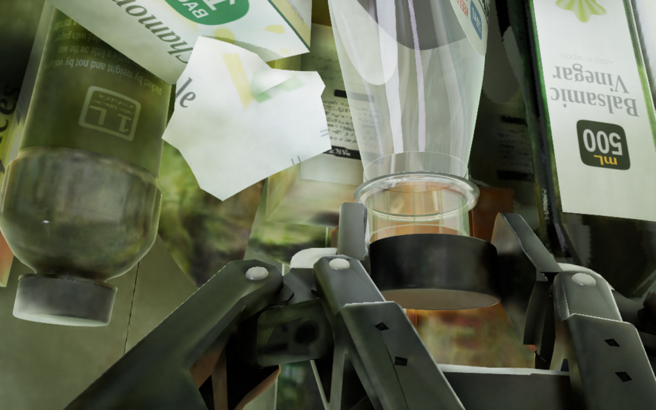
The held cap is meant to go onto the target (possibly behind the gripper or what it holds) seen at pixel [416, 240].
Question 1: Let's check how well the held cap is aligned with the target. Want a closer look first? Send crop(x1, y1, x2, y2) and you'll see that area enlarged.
crop(340, 130, 610, 400)
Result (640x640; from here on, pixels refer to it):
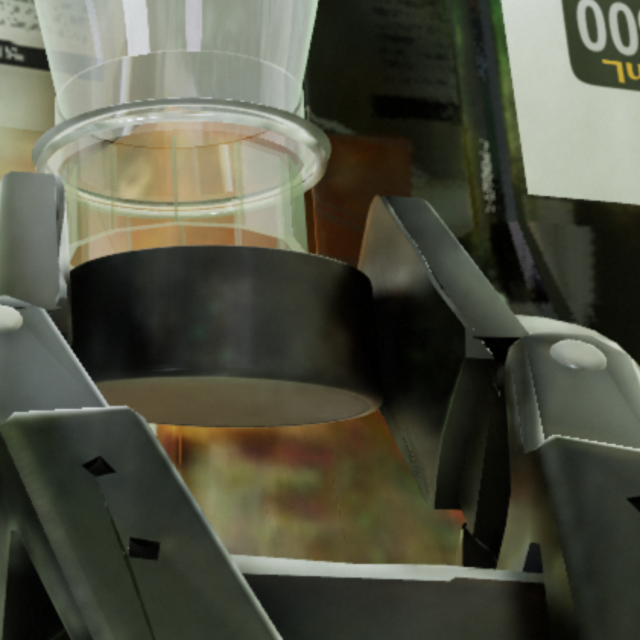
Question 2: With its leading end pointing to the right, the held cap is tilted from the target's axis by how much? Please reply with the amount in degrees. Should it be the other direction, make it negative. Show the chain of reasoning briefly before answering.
Leading end at (213, 283)
10 mm back along its center line: (214, 362)
If it were straight, that would be at (215, 362)
The difference has a component of 0.8 px to the left
At about 8.25 px/mm, that's 0.8 / 8.25 = 0.1 mm
Its back end leans asin(0.1 / 10) = 1° that way, so its leading end points to the right
Answer: 1
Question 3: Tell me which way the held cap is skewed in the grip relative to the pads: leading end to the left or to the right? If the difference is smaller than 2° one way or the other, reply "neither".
neither
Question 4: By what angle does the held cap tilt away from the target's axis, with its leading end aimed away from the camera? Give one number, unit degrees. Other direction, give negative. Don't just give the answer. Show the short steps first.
Leading end at (213, 283)
10 mm back along its center line: (214, 362)
If it were straight, that would be at (215, 362)
The difference has a component of 0.5 px further from the camera
At about 1.73 px/mm, that's 0.5 / 1.73 = 0.3 mm
Its back end leans asin(0.3 / 10) = 2° that way, so its leading end points nearer to the camera
Answer: -2
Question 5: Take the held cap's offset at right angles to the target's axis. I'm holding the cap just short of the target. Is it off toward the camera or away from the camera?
It's off toward the camera.
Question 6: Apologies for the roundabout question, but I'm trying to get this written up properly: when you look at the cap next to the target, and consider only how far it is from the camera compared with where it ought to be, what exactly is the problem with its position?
It's too close to the camera
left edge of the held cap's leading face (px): (61, 284)
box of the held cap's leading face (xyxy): [60, 243, 371, 316]
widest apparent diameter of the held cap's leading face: 311 px
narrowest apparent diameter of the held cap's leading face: 74 px
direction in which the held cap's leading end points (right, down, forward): [0.04, -0.95, 0.31]
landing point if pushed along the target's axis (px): (211, 236)
